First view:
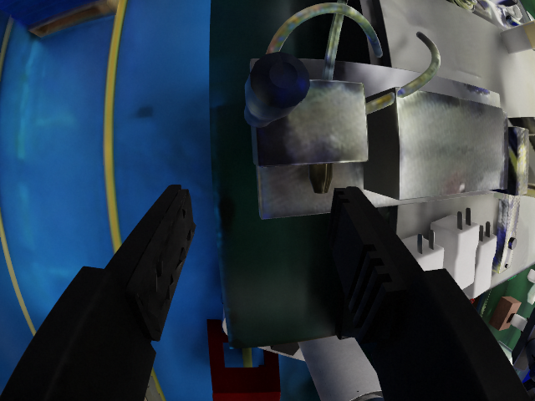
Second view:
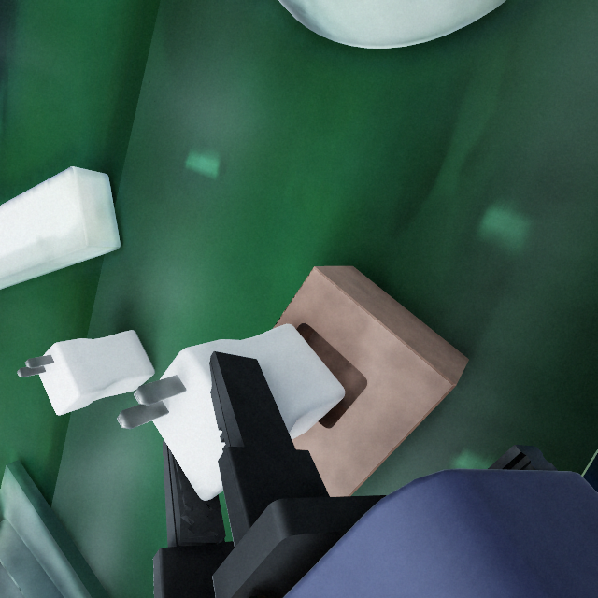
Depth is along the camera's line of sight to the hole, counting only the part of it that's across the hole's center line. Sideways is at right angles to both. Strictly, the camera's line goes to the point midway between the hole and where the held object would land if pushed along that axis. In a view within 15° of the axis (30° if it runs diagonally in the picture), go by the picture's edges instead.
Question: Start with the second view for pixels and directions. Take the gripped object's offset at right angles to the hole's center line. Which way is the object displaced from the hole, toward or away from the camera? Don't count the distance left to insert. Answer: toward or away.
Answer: away
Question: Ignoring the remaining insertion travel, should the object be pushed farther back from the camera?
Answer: No.
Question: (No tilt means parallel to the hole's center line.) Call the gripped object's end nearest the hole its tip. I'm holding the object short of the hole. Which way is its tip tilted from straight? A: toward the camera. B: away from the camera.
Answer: A
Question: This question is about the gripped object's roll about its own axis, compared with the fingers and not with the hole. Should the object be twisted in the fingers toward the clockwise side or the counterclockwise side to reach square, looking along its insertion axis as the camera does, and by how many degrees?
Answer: the counterclockwise side, 8.0 degrees
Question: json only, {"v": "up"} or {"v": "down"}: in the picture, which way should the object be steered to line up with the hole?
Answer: {"v": "down"}
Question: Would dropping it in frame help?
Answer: Yes
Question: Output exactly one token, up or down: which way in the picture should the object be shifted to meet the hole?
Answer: down
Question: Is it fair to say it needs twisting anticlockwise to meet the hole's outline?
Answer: Yes
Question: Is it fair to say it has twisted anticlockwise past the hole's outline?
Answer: No
